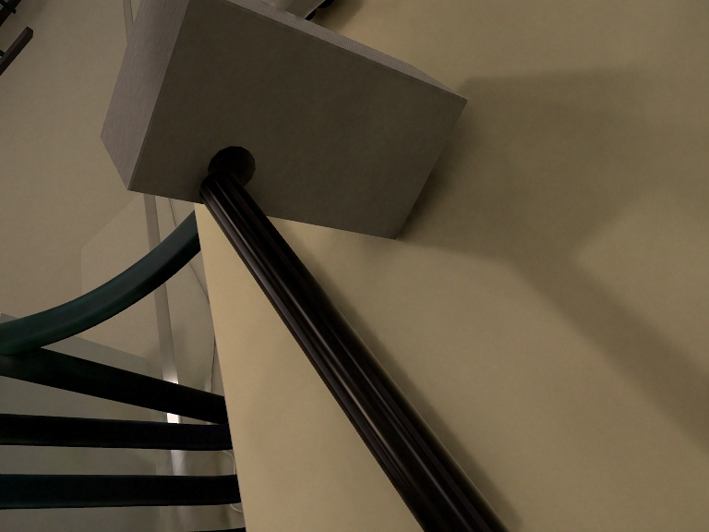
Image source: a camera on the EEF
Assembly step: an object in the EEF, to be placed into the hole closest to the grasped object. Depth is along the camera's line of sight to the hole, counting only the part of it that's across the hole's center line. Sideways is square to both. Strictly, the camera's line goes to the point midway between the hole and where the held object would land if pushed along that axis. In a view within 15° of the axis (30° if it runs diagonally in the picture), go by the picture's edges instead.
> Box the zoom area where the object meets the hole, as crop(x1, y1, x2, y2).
crop(140, 100, 320, 280)
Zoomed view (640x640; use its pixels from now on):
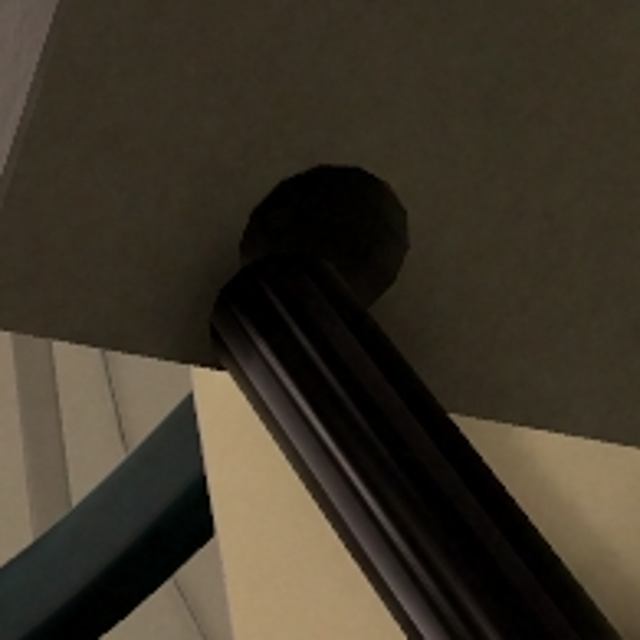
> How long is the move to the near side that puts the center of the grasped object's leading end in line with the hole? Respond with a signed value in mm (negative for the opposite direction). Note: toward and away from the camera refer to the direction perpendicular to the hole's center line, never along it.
2.2
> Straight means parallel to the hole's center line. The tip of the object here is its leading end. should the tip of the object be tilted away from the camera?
yes
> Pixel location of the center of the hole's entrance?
(325, 246)
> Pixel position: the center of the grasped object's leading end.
(280, 317)
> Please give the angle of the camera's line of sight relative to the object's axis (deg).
36.7
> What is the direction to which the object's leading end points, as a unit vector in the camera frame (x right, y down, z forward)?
[-0.50, -0.57, 0.65]
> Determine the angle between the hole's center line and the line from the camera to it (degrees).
33.2
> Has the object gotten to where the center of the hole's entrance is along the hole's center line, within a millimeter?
yes
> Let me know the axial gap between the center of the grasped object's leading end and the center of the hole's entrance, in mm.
0.9
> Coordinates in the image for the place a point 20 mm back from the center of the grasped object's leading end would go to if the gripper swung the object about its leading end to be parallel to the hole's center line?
(373, 445)
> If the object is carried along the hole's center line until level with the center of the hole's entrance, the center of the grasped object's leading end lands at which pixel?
(276, 311)
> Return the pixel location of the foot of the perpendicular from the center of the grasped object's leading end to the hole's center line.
(329, 251)
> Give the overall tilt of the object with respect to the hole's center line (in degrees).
2.8
